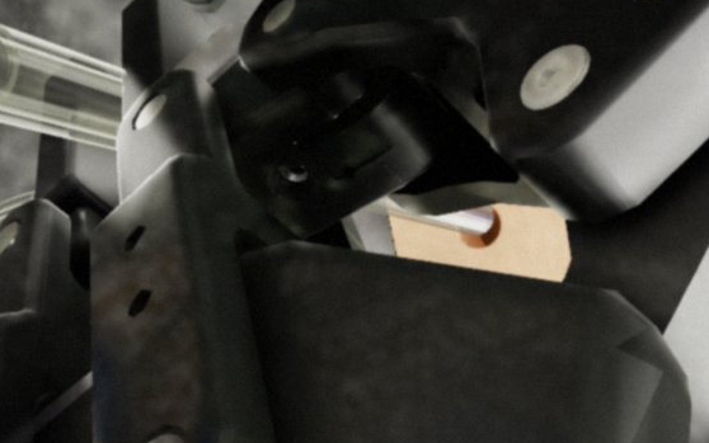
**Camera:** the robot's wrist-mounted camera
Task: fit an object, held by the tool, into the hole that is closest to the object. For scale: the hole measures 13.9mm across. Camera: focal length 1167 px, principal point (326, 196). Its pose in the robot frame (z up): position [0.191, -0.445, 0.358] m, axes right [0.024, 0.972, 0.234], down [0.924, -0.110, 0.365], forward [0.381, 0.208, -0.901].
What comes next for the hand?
Shift the object 7 mm to the left. Then guide it straight in.
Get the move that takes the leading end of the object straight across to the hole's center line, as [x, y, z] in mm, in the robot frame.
[1.2, -5.4, -3.4]
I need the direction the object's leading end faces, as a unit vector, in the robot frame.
[0.45, 0.54, -0.71]
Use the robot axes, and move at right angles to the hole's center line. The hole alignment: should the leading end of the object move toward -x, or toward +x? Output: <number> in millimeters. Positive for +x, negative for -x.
1
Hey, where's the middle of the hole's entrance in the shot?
(477, 224)
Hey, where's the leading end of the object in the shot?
(475, 216)
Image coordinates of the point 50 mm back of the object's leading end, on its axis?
(421, 200)
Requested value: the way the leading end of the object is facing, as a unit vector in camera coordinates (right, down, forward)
[0.37, 0.09, 0.93]
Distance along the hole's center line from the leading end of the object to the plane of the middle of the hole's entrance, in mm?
Hard to tell from nearly end-on: roughly 4 to 40 mm. A side view would settle it.
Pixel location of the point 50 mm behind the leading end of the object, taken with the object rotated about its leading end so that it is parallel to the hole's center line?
(421, 202)
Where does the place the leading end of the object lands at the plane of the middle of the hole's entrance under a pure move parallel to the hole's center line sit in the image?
(499, 223)
